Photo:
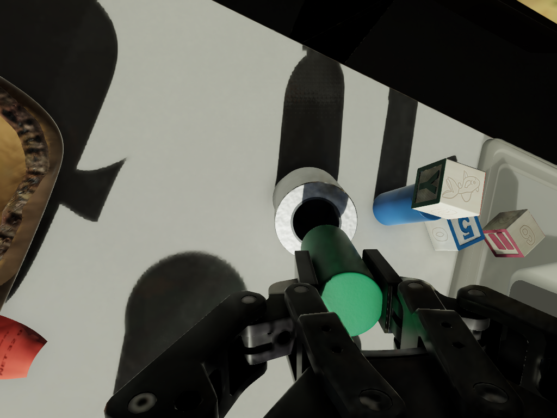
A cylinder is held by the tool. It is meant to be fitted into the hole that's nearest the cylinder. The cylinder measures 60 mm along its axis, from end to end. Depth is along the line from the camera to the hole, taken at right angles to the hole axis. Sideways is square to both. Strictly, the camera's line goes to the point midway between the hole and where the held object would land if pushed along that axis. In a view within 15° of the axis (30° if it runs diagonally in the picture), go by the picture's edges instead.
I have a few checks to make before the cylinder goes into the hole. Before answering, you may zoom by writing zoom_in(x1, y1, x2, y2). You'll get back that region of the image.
zoom_in(230, 180, 410, 360)
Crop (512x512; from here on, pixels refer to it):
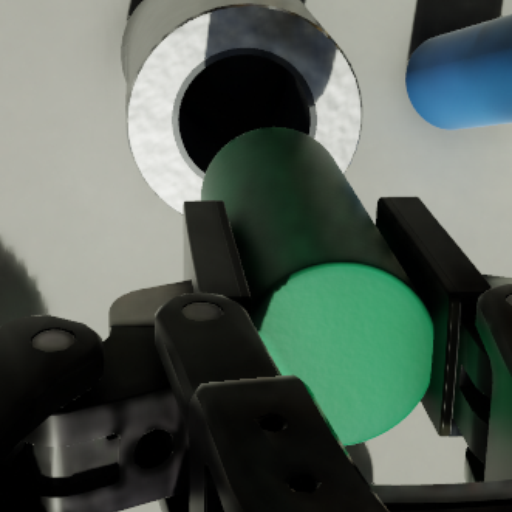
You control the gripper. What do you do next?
Shift the cylinder 7.4 mm closer to the camera. Then guide it straight in.
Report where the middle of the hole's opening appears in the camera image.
x=244, y=121
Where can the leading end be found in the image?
x=272, y=196
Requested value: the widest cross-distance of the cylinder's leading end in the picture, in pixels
144 px
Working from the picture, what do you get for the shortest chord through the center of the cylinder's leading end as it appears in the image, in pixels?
137 px
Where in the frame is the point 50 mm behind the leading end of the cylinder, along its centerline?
x=321, y=315
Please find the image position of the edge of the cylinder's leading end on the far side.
x=294, y=260
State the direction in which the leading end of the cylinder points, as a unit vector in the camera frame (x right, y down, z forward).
[-0.02, -0.25, 0.97]
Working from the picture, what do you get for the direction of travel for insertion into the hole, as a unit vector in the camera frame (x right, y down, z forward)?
[-0.01, -0.27, 0.96]
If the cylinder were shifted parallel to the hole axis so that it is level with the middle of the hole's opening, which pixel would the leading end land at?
x=255, y=150
